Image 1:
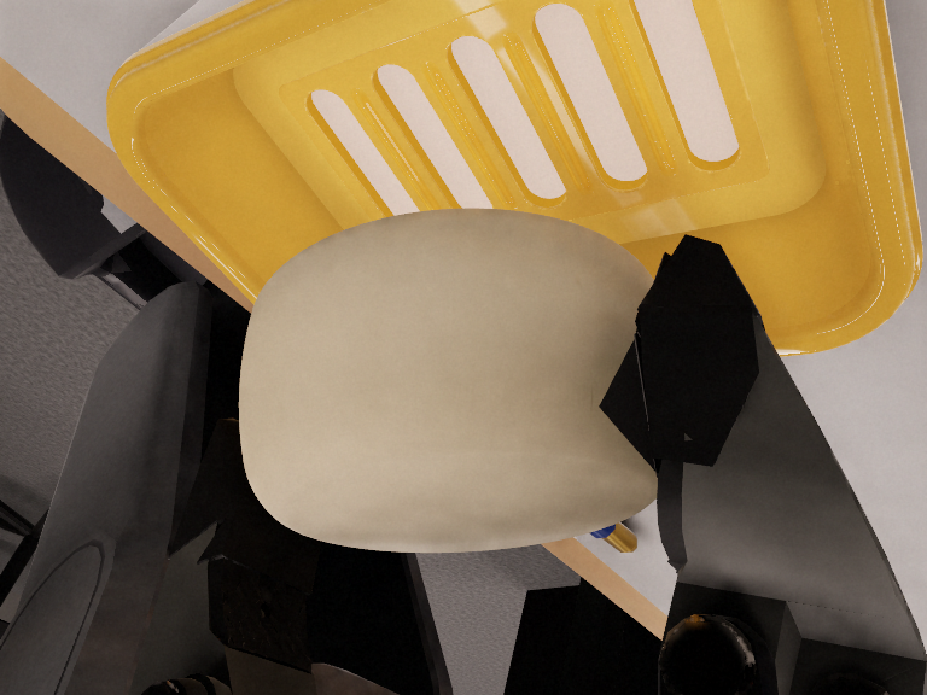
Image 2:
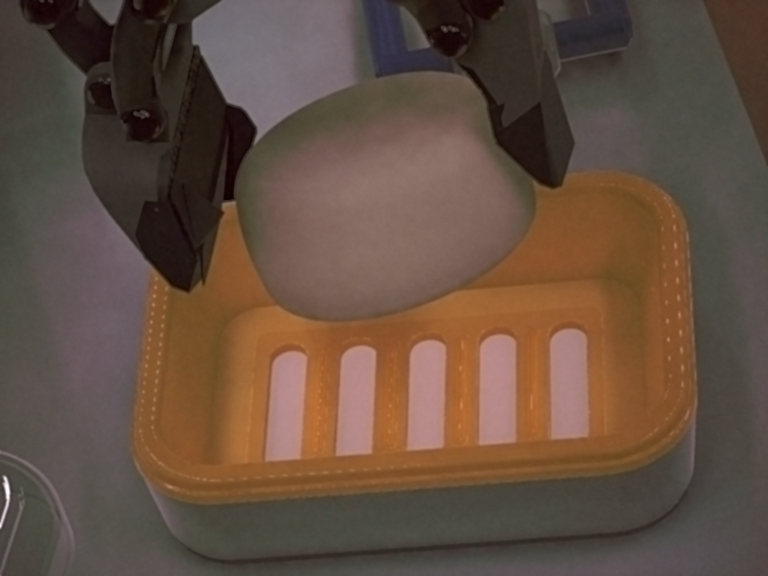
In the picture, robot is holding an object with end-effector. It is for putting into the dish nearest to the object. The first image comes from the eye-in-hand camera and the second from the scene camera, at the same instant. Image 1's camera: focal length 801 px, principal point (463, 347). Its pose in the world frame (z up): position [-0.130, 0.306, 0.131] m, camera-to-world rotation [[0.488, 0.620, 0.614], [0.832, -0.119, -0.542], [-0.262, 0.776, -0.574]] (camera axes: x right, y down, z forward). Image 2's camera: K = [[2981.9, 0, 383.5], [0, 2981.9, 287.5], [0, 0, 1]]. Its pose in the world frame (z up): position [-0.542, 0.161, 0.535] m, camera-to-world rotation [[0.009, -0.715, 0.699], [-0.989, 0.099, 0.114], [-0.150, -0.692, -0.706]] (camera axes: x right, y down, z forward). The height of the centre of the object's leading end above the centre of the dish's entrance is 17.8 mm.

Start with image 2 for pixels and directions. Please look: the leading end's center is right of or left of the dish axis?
right
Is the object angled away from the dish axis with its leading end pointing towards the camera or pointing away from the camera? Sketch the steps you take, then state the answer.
If it were straight, the object would be seen about 46° from end-on
It's seen about 65° from end-on
Its tail end leans 65 - 46 = 19° away from the camera, so its leading end points towards the camera
=> towards
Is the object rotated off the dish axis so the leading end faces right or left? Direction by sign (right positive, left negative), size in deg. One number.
8
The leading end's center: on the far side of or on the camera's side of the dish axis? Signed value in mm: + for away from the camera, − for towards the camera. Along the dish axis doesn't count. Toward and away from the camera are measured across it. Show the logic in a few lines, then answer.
Image 2: leading end at (404, 252), dish at (410, 319)
Image 1: leading end at (456, 317), dish at (476, 223)
Let g be the gap along the axis, d the offset away from image 2's camera, and s the offset to the right in image 2
s ≈ 1.9 mm
In image 2 it looks 15.4 mm out along the axis: 0.7 g + 0.71 d = 15.4
In image 1 it looks 2.2 mm across the axis (right is positive): 0.79 d - 0.61 s = 2.2
Solving: g = 17.7 mm, d = 4.3 mm
=> 4.3
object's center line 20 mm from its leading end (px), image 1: (462, 430)
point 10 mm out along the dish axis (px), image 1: (461, 264)
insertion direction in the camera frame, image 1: [0.26, -0.78, 0.57]
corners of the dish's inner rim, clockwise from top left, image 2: (176, 219), (657, 176), (670, 429), (148, 470)
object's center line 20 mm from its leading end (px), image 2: (377, 178)
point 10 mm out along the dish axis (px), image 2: (404, 289)
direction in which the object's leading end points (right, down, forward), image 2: [0.31, 0.85, 0.43]
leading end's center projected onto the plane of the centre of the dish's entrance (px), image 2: (415, 305)
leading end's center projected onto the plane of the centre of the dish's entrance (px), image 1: (482, 242)
